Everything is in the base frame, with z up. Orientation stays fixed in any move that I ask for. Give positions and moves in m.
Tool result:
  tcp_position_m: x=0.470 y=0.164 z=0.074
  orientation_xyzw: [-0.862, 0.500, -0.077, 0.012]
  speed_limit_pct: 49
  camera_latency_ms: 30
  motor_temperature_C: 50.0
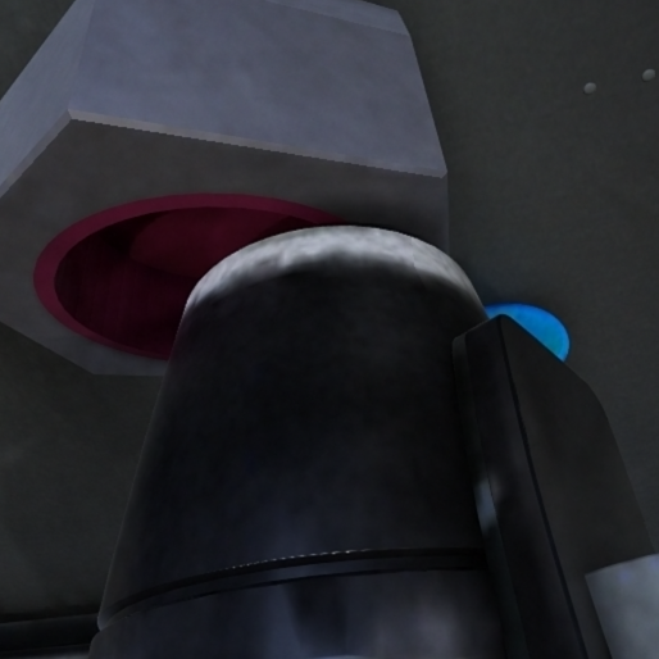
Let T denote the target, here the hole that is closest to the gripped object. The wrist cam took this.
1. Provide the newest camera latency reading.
30 ms

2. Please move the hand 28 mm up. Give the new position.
x=0.470 y=0.164 z=0.102
